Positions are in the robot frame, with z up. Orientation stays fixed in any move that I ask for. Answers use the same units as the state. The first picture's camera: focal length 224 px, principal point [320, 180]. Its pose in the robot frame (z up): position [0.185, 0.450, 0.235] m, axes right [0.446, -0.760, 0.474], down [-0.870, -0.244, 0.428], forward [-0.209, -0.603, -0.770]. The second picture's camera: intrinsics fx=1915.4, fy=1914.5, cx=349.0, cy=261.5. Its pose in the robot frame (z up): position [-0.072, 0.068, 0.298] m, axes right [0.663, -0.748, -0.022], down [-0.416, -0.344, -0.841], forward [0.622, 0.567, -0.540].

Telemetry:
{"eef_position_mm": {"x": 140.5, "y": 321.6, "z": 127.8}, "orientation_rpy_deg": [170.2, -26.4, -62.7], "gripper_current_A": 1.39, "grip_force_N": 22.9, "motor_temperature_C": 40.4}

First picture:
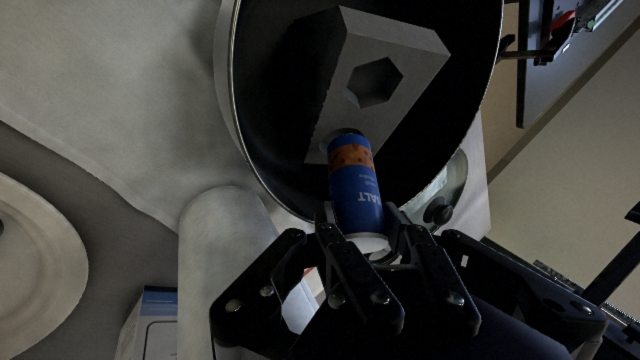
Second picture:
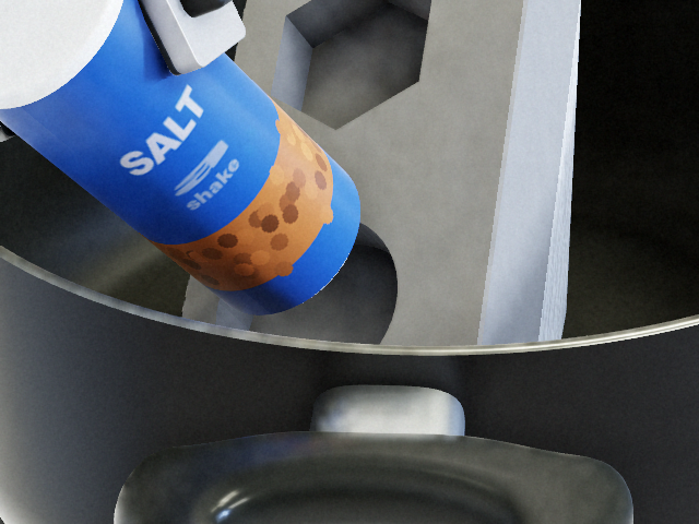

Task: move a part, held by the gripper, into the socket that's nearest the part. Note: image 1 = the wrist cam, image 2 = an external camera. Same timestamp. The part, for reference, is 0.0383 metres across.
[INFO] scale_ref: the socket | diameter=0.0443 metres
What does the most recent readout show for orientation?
[170.2, -26.4, -62.7]
